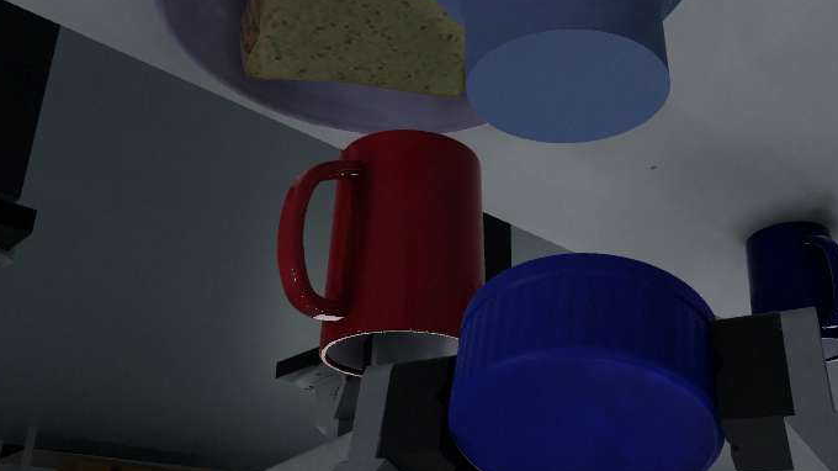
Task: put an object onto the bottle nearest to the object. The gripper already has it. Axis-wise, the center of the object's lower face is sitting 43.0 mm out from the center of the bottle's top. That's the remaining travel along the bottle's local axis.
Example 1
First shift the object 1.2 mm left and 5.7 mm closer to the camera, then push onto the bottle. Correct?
No. Swing the object's tail end 5 degrees right and 22 degrees farther from the camera, pivoting on its leading end. Then make that move, and slide it straight on.
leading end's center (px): [589, 342]
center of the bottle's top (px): [568, 92]
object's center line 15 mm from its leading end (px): [584, 422]
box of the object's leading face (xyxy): [462, 250, 720, 417]
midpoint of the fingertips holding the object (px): [589, 349]
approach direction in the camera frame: [-0.03, -0.91, 0.41]
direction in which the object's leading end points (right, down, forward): [0.09, -0.70, 0.71]
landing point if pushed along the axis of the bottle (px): [576, 110]
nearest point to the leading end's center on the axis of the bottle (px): [581, 331]
